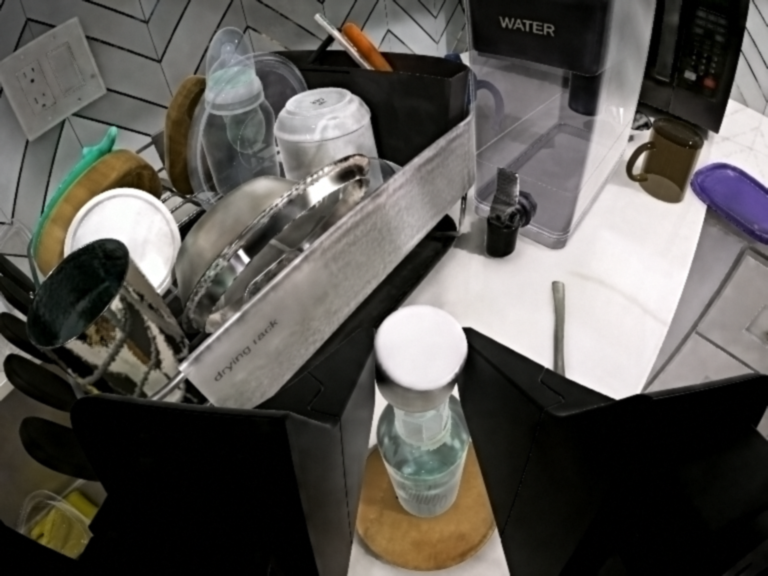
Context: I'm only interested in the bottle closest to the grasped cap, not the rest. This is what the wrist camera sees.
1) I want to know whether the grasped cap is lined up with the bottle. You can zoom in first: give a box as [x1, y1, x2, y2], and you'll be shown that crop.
[370, 300, 520, 450]
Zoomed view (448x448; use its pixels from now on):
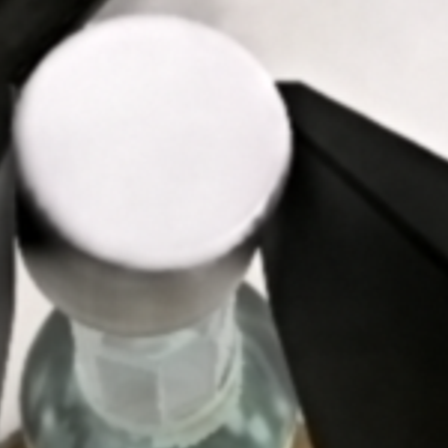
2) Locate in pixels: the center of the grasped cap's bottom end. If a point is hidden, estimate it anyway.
(136, 222)
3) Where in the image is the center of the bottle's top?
(151, 294)
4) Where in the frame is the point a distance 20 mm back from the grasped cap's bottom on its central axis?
(152, 137)
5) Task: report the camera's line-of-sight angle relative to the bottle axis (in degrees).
26 degrees
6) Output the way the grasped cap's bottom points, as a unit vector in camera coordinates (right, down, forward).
[0.01, 0.53, 0.85]
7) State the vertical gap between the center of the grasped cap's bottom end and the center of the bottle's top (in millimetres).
16 mm
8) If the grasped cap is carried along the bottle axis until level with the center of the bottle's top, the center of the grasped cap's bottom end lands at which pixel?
(143, 294)
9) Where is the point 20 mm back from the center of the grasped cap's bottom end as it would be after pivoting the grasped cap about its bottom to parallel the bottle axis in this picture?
(125, 102)
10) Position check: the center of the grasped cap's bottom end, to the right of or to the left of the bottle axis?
left
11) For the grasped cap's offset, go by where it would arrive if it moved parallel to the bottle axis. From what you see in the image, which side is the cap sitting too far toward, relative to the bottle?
The left
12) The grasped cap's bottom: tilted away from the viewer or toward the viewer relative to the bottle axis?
away
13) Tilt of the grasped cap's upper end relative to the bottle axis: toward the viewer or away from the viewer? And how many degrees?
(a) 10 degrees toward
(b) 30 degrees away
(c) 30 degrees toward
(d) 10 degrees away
a
